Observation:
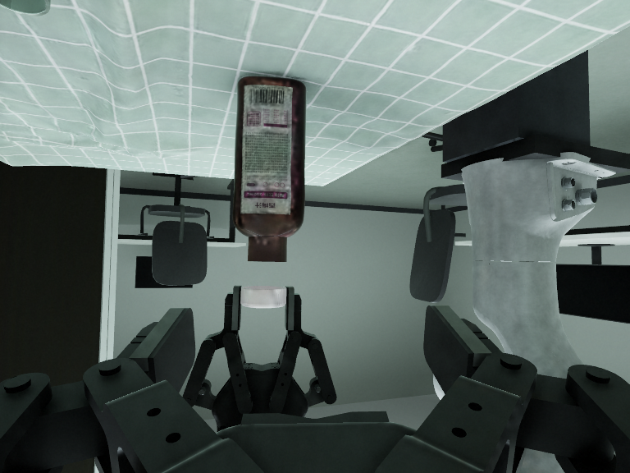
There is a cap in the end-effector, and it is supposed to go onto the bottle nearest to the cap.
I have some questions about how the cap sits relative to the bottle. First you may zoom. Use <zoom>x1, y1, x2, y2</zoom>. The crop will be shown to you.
<zoom>230, 230, 330, 330</zoom>
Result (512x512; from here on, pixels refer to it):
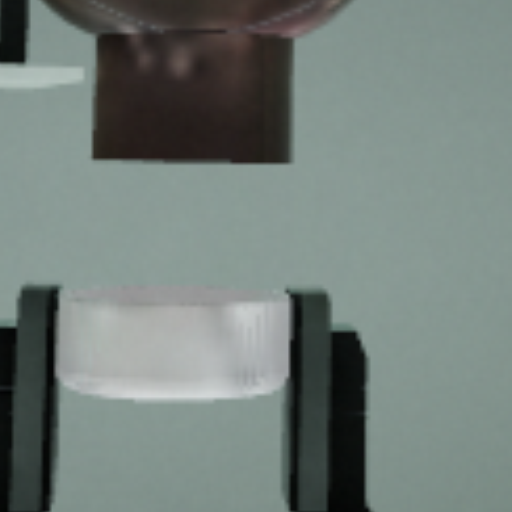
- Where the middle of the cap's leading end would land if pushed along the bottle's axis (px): (179, 161)
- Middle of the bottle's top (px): (192, 162)
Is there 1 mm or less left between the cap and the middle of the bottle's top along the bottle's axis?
No
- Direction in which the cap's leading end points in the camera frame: [0.02, -1.00, 0.06]
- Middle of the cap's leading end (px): (175, 293)
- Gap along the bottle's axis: 23 mm
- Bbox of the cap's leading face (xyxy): [56, 285, 292, 302]
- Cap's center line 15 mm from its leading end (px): (173, 379)
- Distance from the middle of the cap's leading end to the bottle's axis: 10 mm
